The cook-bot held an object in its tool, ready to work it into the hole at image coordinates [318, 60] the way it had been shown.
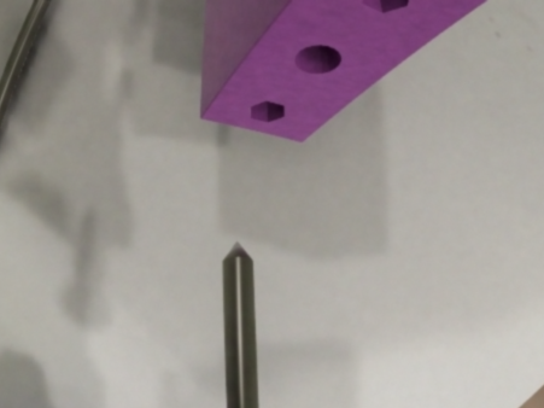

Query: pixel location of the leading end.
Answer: (237, 240)
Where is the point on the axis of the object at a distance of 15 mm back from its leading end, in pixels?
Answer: (240, 343)
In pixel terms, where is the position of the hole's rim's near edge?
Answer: (318, 44)
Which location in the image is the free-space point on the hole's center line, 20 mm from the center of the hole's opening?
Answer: (326, 148)
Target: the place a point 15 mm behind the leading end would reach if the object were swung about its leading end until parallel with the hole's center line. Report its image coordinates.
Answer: (239, 343)
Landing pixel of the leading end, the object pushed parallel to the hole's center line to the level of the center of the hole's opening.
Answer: (236, 45)
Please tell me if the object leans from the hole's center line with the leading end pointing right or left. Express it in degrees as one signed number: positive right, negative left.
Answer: -1
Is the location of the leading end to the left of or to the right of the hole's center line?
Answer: Left
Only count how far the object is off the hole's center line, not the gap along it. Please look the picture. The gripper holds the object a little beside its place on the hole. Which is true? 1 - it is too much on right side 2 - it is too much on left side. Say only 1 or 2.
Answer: 2
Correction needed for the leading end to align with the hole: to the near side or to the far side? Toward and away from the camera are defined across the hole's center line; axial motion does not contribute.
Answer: Far side
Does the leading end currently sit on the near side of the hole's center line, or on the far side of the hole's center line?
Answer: Near side
